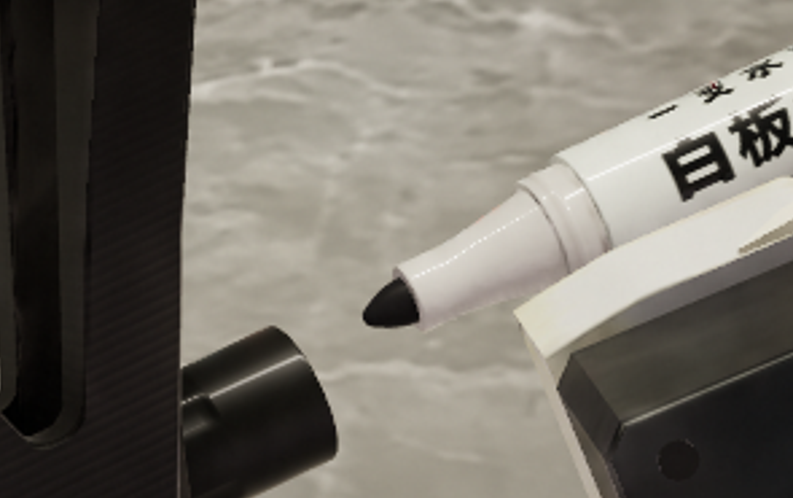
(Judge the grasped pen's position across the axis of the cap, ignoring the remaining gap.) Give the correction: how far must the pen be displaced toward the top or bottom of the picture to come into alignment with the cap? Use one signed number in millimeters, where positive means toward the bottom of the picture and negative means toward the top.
+3.6 mm

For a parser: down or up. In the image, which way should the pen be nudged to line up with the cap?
down

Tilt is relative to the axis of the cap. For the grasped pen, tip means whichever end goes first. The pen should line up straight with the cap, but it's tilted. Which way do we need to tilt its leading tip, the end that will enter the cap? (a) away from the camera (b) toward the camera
b

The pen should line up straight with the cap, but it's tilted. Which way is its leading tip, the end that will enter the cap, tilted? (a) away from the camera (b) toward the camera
a

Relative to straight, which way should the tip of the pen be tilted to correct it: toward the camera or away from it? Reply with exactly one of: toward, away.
toward
